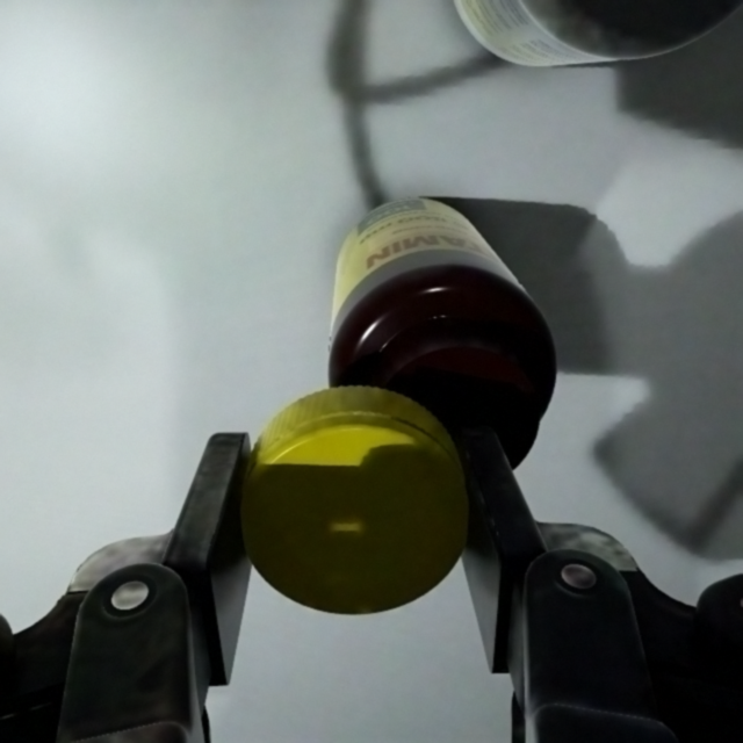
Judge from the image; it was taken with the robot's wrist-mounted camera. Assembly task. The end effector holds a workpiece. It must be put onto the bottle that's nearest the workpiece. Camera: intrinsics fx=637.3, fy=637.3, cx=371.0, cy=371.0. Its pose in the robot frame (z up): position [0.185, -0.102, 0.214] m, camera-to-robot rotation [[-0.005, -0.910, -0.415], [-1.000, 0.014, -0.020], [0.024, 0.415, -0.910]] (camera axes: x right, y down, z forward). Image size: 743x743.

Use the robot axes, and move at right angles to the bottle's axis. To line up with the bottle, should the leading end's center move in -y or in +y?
-y

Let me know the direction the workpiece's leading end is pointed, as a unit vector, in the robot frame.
[-0.02, 0.01, -1.00]

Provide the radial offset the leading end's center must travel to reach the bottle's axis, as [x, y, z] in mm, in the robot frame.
[8.8, -19.5, 0.0]

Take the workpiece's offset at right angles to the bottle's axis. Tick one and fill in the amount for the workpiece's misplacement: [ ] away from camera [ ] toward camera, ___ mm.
Away from camera, 6 mm

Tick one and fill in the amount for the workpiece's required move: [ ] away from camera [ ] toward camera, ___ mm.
Toward camera, 6 mm

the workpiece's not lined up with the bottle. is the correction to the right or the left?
to the right

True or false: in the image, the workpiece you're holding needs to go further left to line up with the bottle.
False

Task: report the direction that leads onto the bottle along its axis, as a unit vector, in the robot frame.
[0.00, 0.00, -1.00]
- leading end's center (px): [354, 481]
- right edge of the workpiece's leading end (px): [460, 466]
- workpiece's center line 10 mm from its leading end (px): [355, 513]
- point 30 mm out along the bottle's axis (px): [485, 523]
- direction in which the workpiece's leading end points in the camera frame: [-0.04, -0.40, 0.92]
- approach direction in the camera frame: [-0.02, -0.41, 0.91]
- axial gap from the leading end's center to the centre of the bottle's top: 5 mm
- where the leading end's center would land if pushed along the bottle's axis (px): [354, 465]
